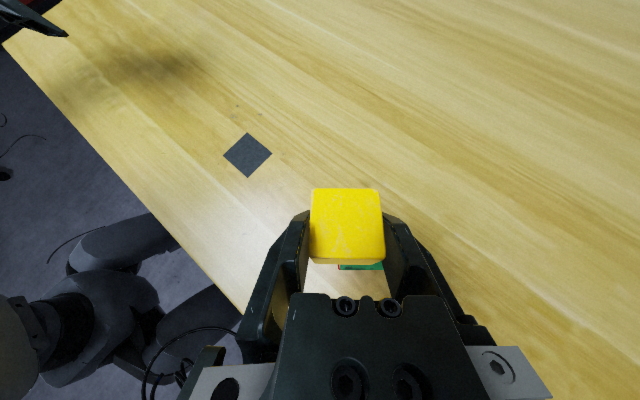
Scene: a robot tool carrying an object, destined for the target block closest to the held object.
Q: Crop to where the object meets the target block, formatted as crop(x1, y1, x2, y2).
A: crop(280, 180, 450, 350)
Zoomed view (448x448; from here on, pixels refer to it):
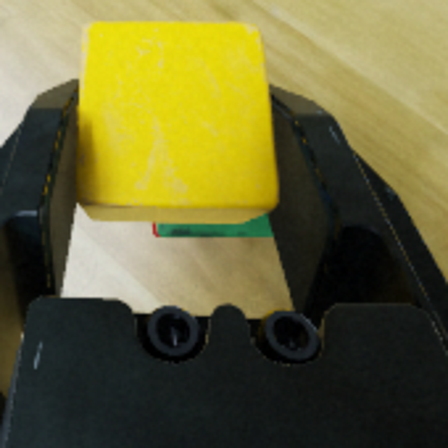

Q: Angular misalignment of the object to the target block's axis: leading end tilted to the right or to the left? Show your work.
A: Leading end at (162, 147)
30 mm back along its center line: (170, 119)
If it were straight, that would be at (167, 137)
The difference has a component of 4.3 px to the right
At about 4.49 px/mm, that's 4.3 / 4.49 = 1.0 mm
Its back end leans asin(1.0 / 30) = 2° that way, so its leading end points to the left
Answer: left

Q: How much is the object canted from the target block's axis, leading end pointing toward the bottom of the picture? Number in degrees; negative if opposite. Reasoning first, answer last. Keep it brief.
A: Leading end at (162, 147)
30 mm back along its center line: (170, 119)
If it were straight, that would be at (167, 137)
The difference has a component of 17.6 px toward the top of the picture
At about 4.48 px/mm, that's 17.6 / 4.48 = 3.9 mm
Its back end leans asin(3.9 / 30) = 7° that way, so its leading end points toward the bottom of the picture
Answer: 7

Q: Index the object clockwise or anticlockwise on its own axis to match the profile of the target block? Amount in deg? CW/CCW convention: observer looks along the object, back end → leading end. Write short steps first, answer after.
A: Across its leading end, its midline runs from (91, 147) to (235, 148)
Matched to the target block, that would run from (91, 149) to (235, 146)
So it's rolled about 1° clockwise
Answer: anticlockwise, 1°

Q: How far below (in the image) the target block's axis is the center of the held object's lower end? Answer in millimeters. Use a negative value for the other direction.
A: -4.9

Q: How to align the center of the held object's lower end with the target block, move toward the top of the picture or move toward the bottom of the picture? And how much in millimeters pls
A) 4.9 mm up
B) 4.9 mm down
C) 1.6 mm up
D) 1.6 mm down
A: B

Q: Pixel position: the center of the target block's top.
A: (221, 168)

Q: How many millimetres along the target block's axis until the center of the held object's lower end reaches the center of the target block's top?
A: Can't tell exactly from nearly end-on: about 13 to 30 mm. A side view would settle it.

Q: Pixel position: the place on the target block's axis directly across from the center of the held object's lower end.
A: (229, 165)

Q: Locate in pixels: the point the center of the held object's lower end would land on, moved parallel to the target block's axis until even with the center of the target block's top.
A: (161, 152)
